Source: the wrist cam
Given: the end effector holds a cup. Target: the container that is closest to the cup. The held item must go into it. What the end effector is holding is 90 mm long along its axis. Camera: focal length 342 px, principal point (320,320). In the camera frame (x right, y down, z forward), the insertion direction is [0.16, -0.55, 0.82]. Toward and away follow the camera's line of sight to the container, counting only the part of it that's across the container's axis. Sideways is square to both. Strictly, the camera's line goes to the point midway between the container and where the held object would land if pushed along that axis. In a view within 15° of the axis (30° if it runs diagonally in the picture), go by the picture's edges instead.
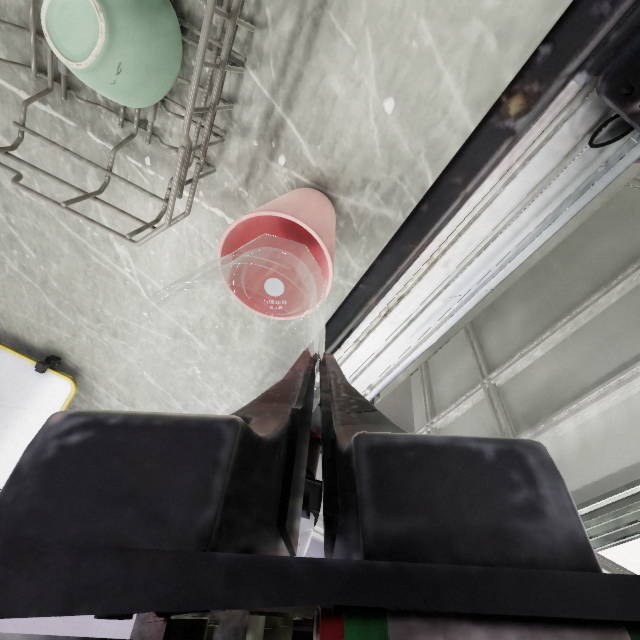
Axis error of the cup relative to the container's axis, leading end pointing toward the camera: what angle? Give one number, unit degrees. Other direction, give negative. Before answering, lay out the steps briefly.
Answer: If it were straight, the cup would be seen about 32° from end-on
It's seen about 29° from end-on
Its back end leans 32 - 29 = 3° toward the camera, so its leading end points away from the camera
Answer: -3
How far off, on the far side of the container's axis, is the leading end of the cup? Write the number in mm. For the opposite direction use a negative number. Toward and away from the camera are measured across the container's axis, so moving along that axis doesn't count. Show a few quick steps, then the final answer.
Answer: Leading end at (276,283), container at (274,270)
Gap along the axis ≈ 31.5 mm
Pushed straight in, it lands at (288,263)
Its miss has a component of 14.0 px toward the camera
Scale that way ≈ 1.19 px/mm
Offset = 14.0 / 1.19 = 11.8 mm
Answer: -11.8
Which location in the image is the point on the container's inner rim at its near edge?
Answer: (300,225)
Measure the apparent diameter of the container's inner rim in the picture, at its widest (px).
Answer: 114
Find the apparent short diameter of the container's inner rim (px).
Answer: 96
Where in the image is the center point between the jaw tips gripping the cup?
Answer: (318,349)
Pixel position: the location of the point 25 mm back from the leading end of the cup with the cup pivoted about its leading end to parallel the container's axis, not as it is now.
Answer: (265,302)
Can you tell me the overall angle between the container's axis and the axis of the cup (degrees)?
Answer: 4
